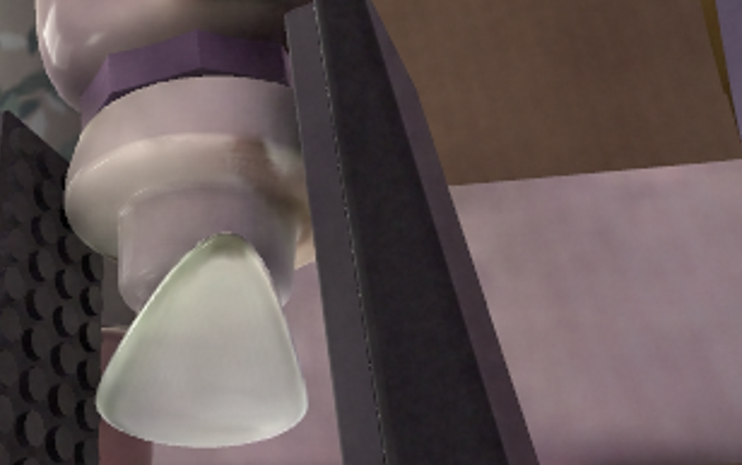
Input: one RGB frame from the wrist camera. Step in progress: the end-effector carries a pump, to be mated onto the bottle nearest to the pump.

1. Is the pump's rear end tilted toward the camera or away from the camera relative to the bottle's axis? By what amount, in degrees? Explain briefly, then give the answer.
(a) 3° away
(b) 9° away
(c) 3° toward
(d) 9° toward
If it were straight, the pump would be seen about 65° from end-on
It's seen about 56° from end-on
Its rear end leans 65 - 56 = 9° toward the camera, so its leading end points away from the camera
Final answer: d

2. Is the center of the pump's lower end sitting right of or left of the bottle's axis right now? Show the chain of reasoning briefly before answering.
Leading end at [218, 158], bottle at [198, 128]
Gap along the axis ≈ 4.9 mm
Pushed straight on, it lands at [214, 118]
Its miss has a component of 16.5 px right
Scale that way ≈ 8.78 px/mm
Offset = 16.5 / 8.78 = 1.9 mm
Final answer: right

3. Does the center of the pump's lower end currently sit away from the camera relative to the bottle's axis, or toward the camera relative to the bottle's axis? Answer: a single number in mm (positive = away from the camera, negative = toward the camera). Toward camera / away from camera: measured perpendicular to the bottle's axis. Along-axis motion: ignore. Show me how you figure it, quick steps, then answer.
Leading end at [218, 158], bottle at [198, 128]
Gap along the axis ≈ 4.9 mm
Pushed straight on, it lands at [214, 118]
Its miss has a component of 8.2 px toward the camera
Scale that way ≈ 3.97 px/mm
Offset = 8.2 / 3.97 = 2.1 mm
Final answer: -2.1
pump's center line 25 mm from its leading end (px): [215, 379]
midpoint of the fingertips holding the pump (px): [187, 118]
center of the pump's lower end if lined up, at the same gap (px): [202, 167]
